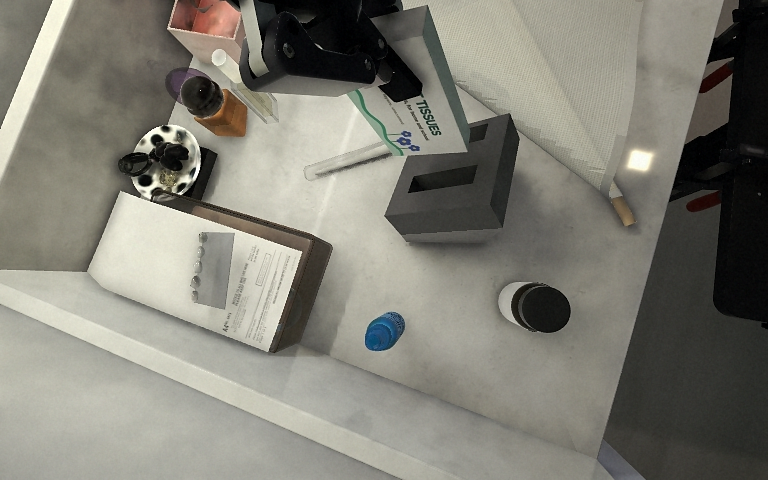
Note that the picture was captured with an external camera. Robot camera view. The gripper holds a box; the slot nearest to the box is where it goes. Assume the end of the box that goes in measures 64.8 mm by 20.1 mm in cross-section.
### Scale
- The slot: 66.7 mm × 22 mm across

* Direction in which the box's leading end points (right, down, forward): [0.40, 0.28, 0.87]

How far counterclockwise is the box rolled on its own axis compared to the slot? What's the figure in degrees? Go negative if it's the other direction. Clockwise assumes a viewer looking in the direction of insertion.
0
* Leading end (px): [430, 144]
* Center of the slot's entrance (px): [441, 179]

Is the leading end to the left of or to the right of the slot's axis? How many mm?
Right, 9 mm

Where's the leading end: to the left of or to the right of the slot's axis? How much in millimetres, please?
Right, 9 mm
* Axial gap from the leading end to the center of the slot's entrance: 37 mm

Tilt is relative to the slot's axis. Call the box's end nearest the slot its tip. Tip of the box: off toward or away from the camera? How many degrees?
Away, 22°
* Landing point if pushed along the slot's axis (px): [448, 173]
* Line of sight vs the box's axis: 35 degrees
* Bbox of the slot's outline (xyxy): [407, 164, 477, 193]

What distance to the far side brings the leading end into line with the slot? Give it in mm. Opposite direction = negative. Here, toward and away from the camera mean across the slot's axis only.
-1

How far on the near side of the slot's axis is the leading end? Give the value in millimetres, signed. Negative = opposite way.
-1
